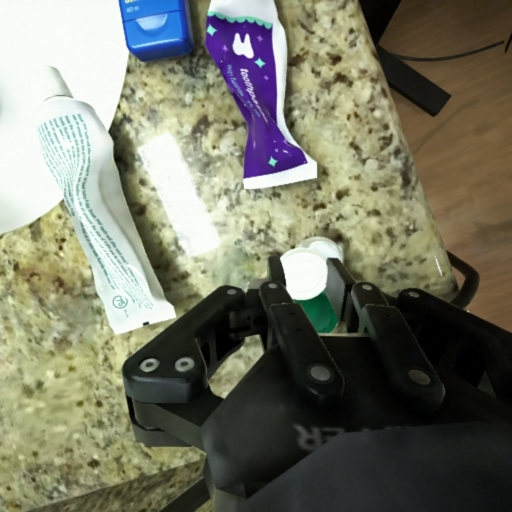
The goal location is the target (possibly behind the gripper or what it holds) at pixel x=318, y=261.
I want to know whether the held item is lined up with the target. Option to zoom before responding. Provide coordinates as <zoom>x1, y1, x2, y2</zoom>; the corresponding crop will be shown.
<zoom>250, 190, 390, 330</zoom>
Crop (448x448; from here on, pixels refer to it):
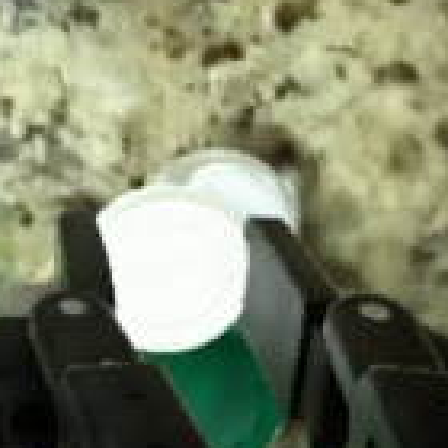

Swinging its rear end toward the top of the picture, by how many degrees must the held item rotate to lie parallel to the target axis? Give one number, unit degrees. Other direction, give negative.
11.3

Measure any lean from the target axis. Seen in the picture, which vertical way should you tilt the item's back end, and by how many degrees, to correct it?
Up, 11.3°

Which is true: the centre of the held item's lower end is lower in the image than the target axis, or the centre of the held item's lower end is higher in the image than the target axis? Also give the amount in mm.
Lower, 4.7 mm

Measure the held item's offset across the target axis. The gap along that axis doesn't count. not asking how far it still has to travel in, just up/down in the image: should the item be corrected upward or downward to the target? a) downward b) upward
b

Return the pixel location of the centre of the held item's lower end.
(163, 262)

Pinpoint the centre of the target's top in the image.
(220, 229)

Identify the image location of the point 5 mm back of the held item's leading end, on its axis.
(167, 273)

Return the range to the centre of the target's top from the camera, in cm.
18.5 cm

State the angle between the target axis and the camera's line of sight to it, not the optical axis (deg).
12.7 degrees

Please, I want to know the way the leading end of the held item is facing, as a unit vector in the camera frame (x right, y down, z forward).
[0.00, -0.36, 0.93]

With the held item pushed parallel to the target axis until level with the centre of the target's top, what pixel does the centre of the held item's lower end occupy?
(160, 250)

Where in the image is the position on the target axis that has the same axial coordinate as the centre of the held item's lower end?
(227, 239)
